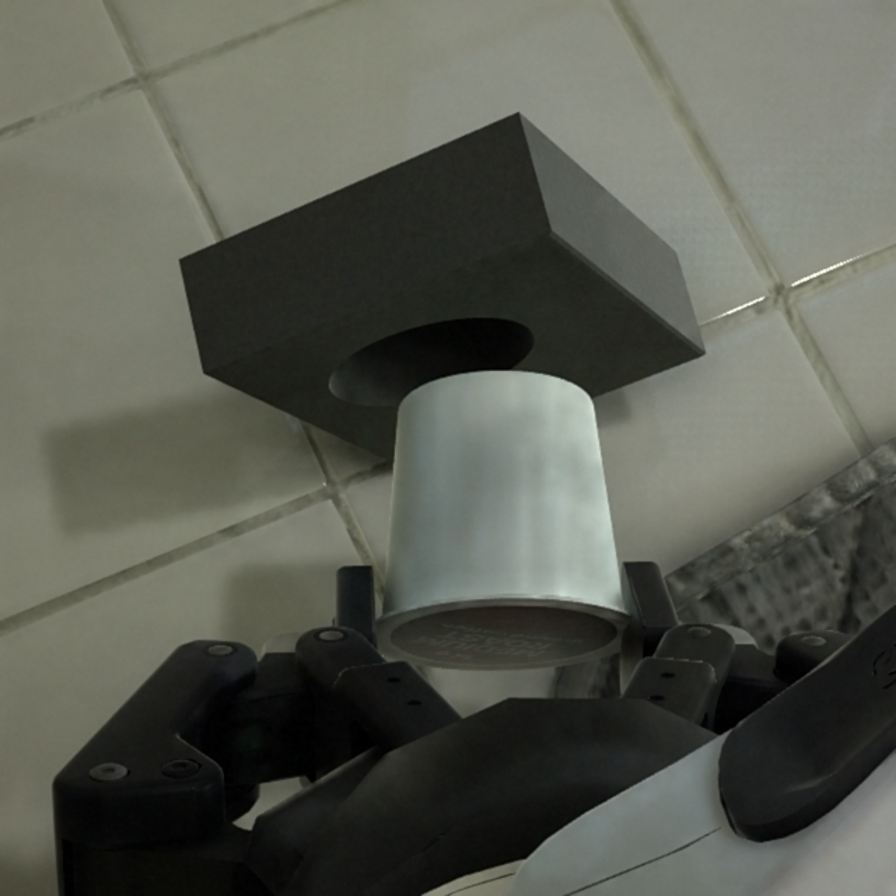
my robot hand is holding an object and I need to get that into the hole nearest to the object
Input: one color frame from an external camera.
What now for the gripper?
Swing the object's tail end 12° right, pivoting on its leading end. Shift the object 10 mm left and 17 mm away from the camera. Then guide it straight in.

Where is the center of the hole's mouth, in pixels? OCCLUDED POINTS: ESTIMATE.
(432, 363)

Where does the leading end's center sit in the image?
(495, 403)

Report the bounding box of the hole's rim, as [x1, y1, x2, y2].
[329, 317, 534, 406]

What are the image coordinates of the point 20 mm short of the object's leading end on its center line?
(498, 505)

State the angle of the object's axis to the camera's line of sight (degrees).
69

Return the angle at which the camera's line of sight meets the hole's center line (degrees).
69

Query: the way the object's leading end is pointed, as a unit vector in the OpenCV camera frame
[-0.02, -0.94, 0.34]

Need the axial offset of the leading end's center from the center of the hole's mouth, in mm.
17

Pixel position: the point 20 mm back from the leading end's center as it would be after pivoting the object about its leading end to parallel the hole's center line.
(521, 503)

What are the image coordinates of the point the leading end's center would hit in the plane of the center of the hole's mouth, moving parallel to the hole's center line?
(473, 319)
